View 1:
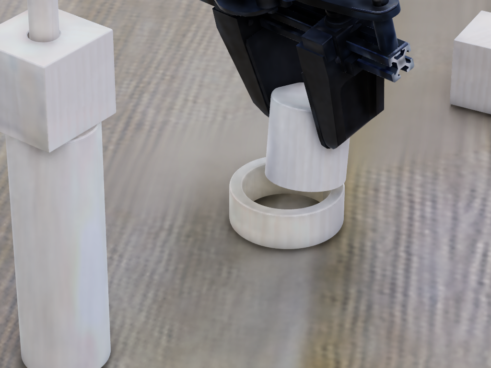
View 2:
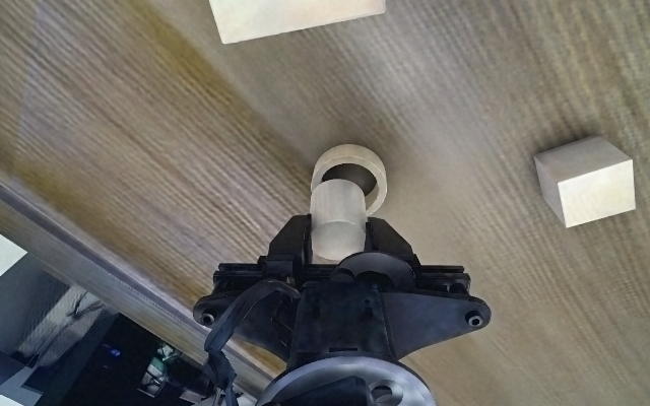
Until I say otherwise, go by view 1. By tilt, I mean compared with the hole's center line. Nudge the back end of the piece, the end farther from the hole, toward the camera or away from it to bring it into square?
Toward the camera

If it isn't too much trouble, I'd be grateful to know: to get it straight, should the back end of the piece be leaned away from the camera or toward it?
Toward

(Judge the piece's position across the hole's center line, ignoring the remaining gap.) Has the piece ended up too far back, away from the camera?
No

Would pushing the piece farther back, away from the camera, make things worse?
No

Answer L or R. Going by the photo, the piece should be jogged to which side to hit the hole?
L

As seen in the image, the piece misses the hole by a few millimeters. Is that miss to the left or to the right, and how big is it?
To the right, 6.5 mm

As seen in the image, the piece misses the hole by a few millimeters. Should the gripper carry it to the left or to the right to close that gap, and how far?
To the left, 6.5 mm

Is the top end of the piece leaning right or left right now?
Right

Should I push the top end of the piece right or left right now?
Left
